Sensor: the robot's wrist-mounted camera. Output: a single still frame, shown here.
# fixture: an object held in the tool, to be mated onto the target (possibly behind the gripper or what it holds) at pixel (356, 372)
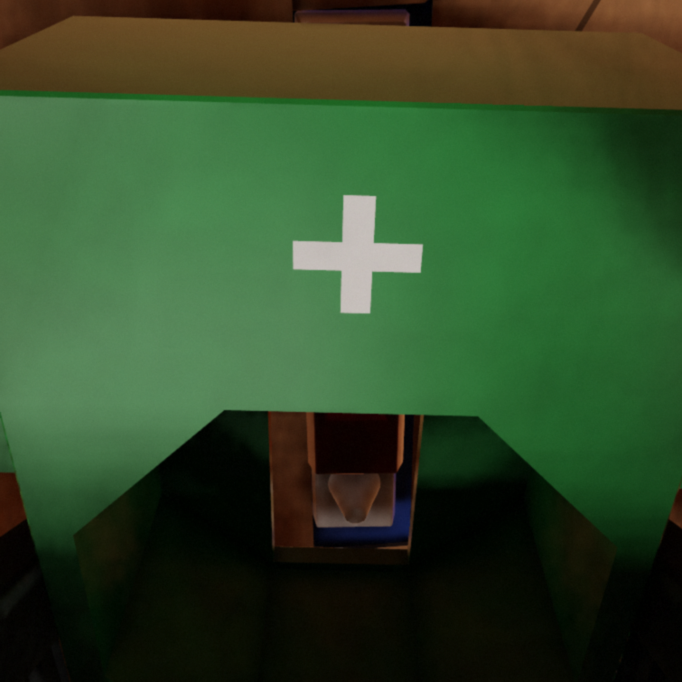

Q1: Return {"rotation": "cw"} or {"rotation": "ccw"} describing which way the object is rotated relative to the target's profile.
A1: {"rotation": "cw"}
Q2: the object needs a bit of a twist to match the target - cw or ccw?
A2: ccw
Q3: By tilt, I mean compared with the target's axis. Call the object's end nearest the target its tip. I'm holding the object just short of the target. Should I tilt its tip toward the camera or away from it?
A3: Away from the camera.
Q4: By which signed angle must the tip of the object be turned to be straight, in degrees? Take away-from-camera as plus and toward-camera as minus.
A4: +3°
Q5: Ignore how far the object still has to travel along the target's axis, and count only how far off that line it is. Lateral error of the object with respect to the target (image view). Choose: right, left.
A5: Left
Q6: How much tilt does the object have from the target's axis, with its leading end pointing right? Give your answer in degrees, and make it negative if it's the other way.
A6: +1
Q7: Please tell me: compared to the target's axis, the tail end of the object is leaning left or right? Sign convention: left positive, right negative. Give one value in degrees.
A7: +1
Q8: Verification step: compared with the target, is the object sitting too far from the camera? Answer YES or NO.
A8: NO
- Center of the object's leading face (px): x=345, y=419
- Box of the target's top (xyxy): [304, 248, 409, 477]
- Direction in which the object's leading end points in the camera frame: [0.00, -0.51, 0.86]
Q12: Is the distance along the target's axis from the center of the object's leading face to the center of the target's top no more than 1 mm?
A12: No
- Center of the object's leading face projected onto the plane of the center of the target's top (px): x=343, y=352
